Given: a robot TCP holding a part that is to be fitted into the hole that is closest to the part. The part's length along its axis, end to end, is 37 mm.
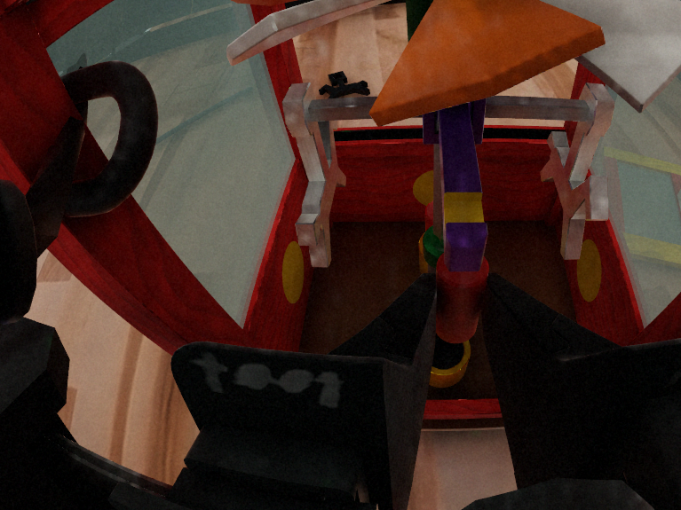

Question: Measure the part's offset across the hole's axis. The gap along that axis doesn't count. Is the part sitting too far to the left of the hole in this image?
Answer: No
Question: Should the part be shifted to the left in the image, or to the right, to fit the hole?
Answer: It should be shifted to the left.
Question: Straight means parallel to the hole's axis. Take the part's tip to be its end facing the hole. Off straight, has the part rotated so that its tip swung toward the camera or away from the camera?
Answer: Toward the camera
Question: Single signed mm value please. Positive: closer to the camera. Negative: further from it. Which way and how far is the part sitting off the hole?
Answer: -2.5
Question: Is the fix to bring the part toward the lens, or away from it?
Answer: Toward the lens, 2.5 mm.
